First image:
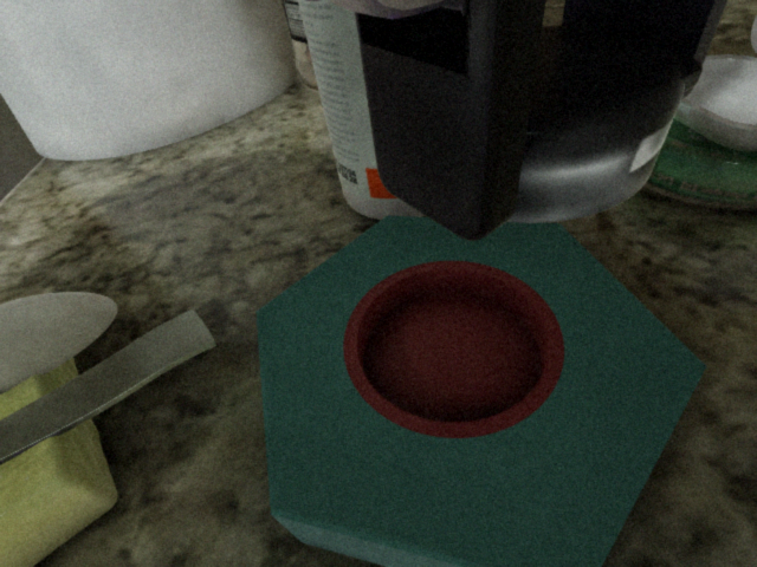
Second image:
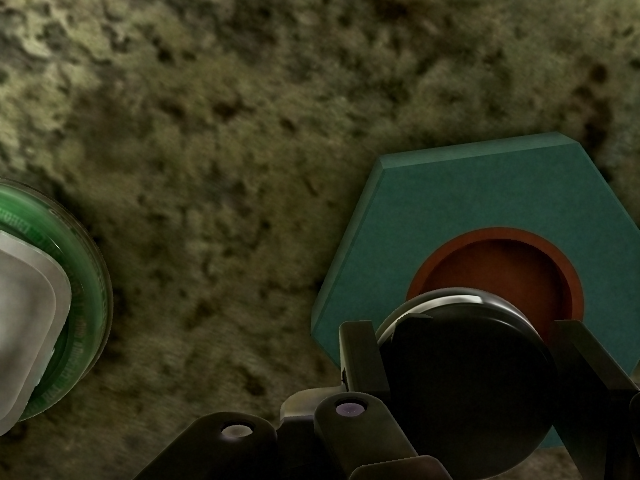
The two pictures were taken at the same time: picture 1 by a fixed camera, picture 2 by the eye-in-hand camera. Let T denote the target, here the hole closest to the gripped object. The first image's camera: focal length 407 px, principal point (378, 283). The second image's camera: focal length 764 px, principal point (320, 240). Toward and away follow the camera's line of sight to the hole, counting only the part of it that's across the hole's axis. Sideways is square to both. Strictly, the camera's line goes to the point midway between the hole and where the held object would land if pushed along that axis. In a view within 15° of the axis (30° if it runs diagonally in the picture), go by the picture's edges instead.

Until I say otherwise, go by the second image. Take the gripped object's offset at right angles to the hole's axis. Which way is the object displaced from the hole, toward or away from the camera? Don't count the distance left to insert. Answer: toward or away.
toward
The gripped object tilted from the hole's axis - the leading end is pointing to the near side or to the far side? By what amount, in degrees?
1° to the far side
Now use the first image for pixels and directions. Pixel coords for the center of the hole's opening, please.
(448, 333)
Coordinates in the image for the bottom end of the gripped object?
(520, 153)
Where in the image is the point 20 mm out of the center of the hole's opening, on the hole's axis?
(447, 270)
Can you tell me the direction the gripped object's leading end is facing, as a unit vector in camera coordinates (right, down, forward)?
[0.12, 0.69, 0.72]
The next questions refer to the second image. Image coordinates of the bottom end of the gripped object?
(453, 371)
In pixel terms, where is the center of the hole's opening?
(493, 313)
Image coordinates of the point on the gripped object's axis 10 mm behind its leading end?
(461, 391)
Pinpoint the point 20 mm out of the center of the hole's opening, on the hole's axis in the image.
(510, 343)
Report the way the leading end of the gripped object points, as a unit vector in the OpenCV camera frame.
[0.01, -0.26, 0.97]
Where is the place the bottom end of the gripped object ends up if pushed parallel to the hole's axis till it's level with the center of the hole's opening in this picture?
(431, 309)
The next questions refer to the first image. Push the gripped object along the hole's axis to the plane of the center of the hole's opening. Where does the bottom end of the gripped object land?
(503, 297)
